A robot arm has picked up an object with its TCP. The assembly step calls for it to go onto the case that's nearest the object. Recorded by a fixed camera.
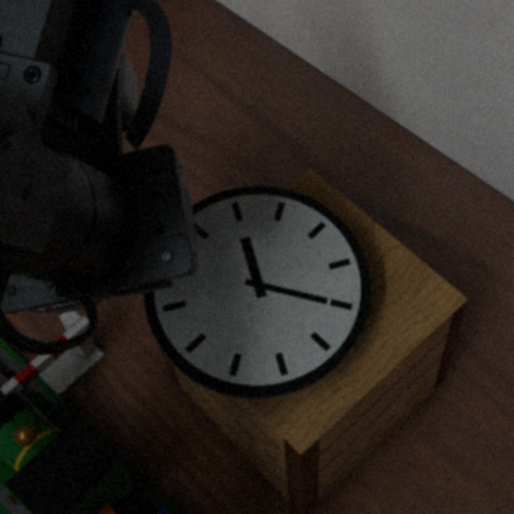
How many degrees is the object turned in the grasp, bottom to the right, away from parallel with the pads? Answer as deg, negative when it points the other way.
-14.2
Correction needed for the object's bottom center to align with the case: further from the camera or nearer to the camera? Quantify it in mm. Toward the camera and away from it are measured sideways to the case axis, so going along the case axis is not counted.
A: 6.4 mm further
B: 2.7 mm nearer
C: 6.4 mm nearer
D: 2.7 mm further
A
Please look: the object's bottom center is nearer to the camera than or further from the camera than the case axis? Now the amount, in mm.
Nearer, 6.4 mm
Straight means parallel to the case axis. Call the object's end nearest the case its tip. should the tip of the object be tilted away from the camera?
no
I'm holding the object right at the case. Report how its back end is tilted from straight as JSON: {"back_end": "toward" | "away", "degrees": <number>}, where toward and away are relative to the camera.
{"back_end": "toward", "degrees": 7.5}
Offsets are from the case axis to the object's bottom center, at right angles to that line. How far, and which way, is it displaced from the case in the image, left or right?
28.7 mm left
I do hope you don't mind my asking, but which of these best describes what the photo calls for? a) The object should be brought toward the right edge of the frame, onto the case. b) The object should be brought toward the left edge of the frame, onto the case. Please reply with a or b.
a
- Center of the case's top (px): (305, 295)
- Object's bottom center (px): (258, 289)
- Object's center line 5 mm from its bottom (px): (258, 286)
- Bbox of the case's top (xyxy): [142, 166, 469, 455]
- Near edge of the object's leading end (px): (262, 399)
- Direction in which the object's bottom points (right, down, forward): [-0.07, 0.47, 0.88]
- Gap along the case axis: 23.2 mm
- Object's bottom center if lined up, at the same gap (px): (305, 277)
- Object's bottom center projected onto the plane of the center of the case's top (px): (260, 307)
